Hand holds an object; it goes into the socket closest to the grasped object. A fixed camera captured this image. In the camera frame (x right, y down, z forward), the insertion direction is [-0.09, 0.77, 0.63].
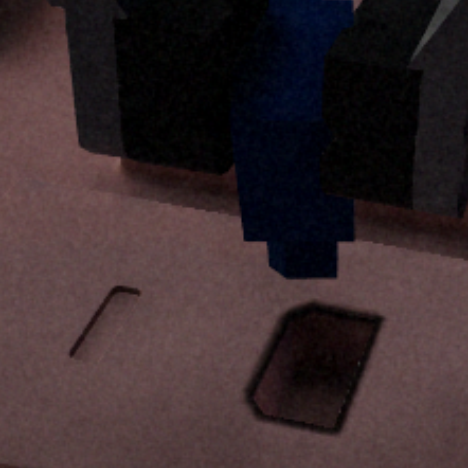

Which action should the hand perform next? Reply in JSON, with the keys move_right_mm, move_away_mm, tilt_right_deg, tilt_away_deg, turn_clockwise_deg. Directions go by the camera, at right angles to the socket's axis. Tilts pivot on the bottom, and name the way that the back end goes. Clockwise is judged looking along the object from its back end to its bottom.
{"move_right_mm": 0.4, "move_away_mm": -0.1, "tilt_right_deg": 1, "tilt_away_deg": 5, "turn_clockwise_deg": 16}
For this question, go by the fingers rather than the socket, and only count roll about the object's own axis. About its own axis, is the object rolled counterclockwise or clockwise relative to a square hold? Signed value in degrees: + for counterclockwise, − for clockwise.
+15
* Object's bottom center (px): (305, 227)
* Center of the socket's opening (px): (313, 362)
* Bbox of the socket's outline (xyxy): [252, 309, 372, 425]
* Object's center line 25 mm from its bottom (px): (296, 59)
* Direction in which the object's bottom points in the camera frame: [-0.10, 0.71, 0.70]
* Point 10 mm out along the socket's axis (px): (311, 306)
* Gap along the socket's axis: 23 mm
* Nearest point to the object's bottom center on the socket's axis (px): (309, 227)
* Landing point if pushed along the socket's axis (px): (309, 362)
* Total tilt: 5 deg
